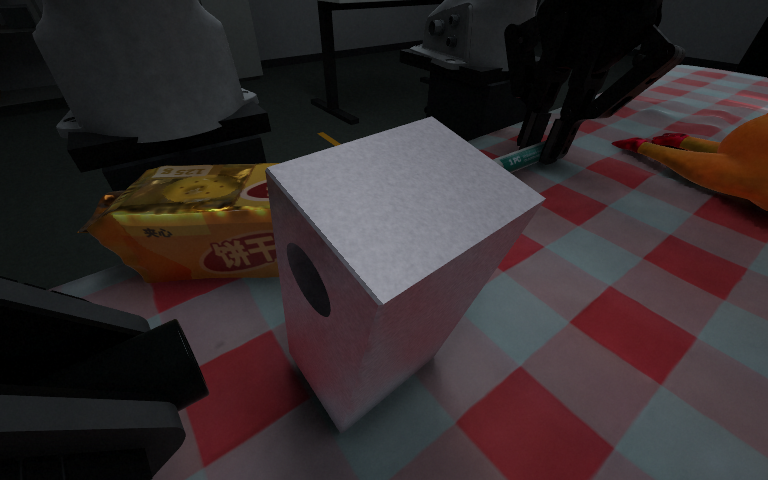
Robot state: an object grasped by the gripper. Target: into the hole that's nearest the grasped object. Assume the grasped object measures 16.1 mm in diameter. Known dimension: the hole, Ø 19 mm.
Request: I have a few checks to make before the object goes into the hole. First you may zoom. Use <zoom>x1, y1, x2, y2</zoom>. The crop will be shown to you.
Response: <zoom>150, 140, 490, 480</zoom>
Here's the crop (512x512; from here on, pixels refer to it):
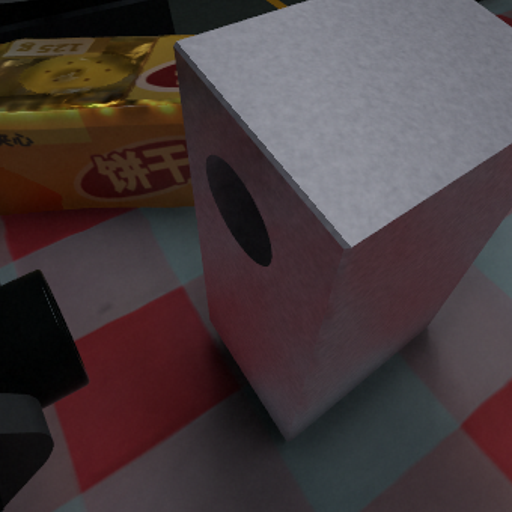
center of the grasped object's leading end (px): [65, 325]
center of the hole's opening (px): [237, 211]
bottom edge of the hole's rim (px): [266, 266]
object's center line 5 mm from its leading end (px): [22, 346]
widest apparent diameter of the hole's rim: 125 px
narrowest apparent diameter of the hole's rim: 36 px
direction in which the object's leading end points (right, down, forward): [0.77, -0.35, 0.53]
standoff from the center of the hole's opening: 26.3 mm
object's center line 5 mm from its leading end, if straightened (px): [23, 348]
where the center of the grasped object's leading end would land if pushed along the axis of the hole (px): [243, 228]

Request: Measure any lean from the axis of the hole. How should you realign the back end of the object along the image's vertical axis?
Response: Tilt it down

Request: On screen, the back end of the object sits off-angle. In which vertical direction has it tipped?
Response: Up

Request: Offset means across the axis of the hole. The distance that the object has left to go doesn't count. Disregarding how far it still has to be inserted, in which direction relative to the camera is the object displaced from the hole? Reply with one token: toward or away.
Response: away
